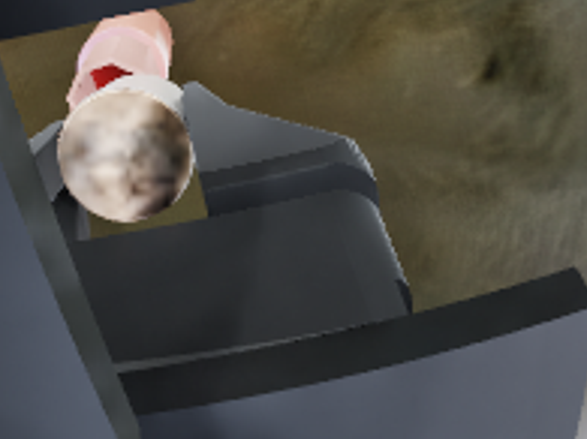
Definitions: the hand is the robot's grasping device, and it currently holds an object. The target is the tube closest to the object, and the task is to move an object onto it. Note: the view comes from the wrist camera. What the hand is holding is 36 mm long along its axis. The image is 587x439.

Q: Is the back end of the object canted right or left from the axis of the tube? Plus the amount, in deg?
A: Left, 4°
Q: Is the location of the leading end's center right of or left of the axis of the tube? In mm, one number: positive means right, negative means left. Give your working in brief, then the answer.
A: Leading end at [142, 129], tube at [110, 100]
Gap along the axis ≈ 6.9 mm
Pushed straight on, it lands at [144, 121]
Its miss has a component of 38.6 px right
Scale that way ≈ 4.24 px/mm
Offset = 38.6 / 4.24 = 9.1 mm
Answer: 9.1
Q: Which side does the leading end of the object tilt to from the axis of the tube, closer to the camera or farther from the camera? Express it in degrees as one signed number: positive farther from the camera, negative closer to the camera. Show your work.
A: If it were straight, the object would be seen about 17° from end-on
It's seen about 10° from end-on
Its back end leans 17 - 10 = 7° closer to the camera, so its leading end points farther from the camera
Answer: 7
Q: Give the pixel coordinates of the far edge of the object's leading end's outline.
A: [126, 182]
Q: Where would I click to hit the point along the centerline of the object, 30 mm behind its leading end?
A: [127, 150]
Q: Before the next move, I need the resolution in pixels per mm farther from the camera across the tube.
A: 4.1
